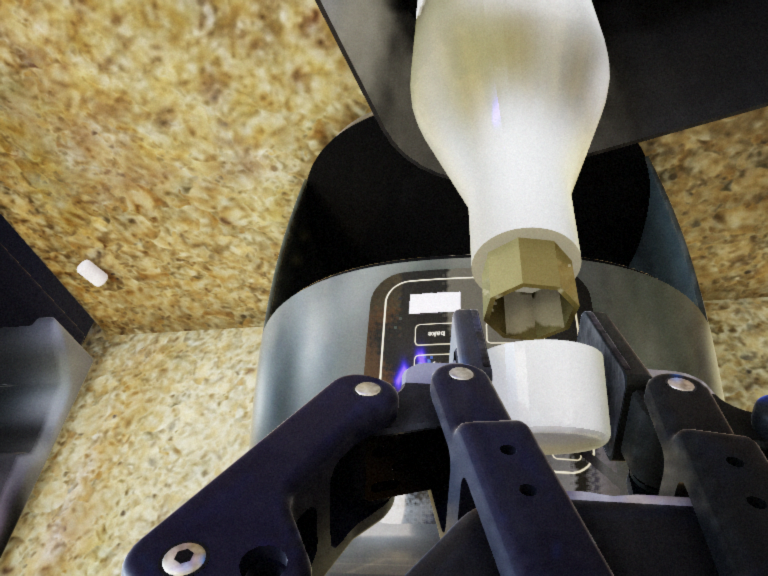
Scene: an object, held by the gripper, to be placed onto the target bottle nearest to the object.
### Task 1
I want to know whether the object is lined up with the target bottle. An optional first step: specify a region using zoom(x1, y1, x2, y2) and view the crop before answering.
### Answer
zoom(430, 280, 690, 540)
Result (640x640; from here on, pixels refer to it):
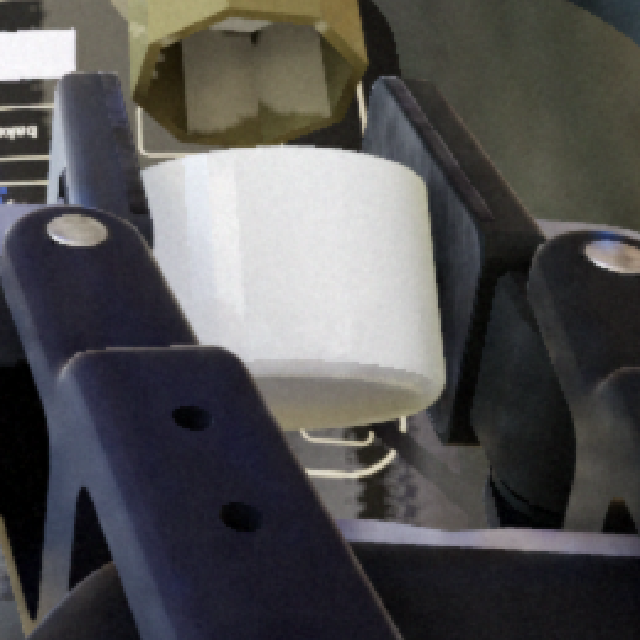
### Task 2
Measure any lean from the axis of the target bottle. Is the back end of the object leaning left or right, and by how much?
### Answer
Left, 2°
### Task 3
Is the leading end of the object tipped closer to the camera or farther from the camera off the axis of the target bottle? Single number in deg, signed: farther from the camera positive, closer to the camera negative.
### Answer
-15
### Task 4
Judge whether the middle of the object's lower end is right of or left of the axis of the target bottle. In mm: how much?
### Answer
right, 0.3 mm
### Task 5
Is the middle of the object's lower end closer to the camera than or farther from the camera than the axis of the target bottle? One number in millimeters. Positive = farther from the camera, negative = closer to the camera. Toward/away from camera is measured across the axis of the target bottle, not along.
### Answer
-2.7
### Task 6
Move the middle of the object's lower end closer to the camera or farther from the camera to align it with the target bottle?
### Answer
farther
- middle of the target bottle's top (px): x=248, y=82
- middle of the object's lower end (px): x=263, y=201
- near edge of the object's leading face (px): x=256, y=147
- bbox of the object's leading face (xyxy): [107, 146, 426, 247]
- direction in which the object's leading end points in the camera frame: [0.04, -0.90, 0.43]
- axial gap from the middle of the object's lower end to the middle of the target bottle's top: 17.5 mm
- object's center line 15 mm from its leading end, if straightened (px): x=277, y=335
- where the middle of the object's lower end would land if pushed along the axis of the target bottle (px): x=249, y=66
